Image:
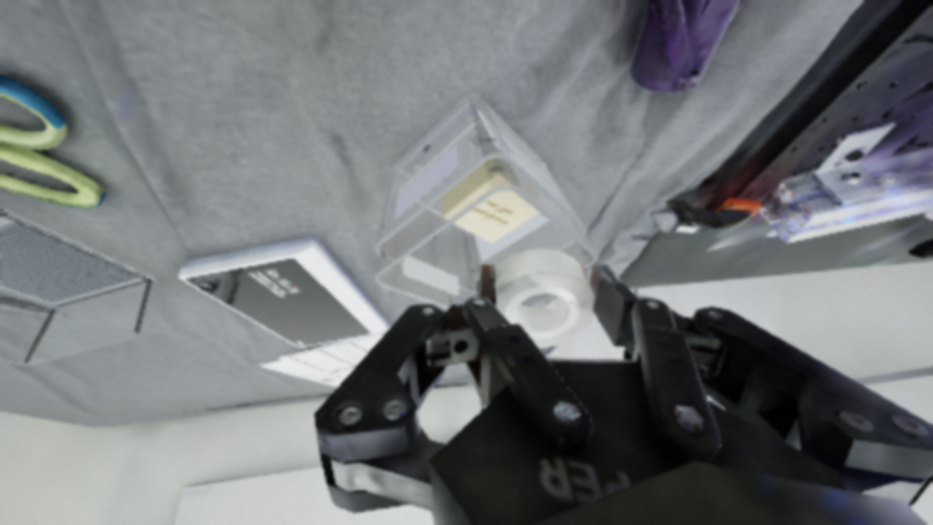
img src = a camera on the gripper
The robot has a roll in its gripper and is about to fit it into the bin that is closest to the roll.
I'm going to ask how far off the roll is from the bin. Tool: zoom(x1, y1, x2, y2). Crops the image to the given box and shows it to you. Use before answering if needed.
zoom(320, 10, 770, 460)
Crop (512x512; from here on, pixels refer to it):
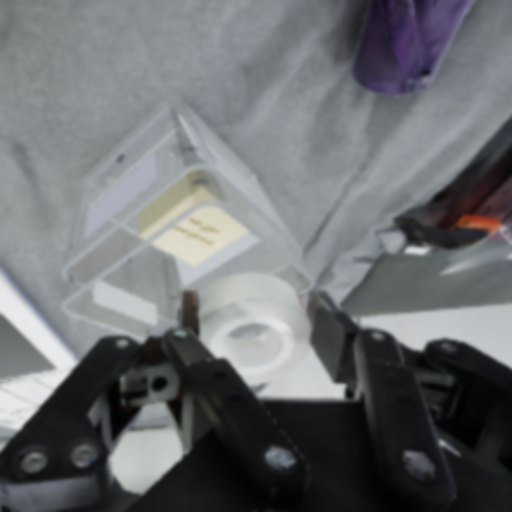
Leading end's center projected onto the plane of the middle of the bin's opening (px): [236, 285]
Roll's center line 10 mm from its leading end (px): [248, 332]
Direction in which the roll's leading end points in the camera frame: [0.01, -0.60, 0.80]
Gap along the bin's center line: 1.89 cm

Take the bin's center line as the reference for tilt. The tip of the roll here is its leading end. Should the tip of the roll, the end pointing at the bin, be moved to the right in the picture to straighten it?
No

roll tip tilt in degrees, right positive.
3.3
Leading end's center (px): [245, 317]

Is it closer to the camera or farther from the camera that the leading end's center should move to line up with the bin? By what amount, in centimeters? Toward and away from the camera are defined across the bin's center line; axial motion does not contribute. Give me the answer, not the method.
0.10 cm farther

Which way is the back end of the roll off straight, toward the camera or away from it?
Toward the camera, by 21.2°.

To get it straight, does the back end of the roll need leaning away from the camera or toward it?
Away from the camera
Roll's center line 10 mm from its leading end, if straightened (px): [250, 336]
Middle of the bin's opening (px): [192, 296]
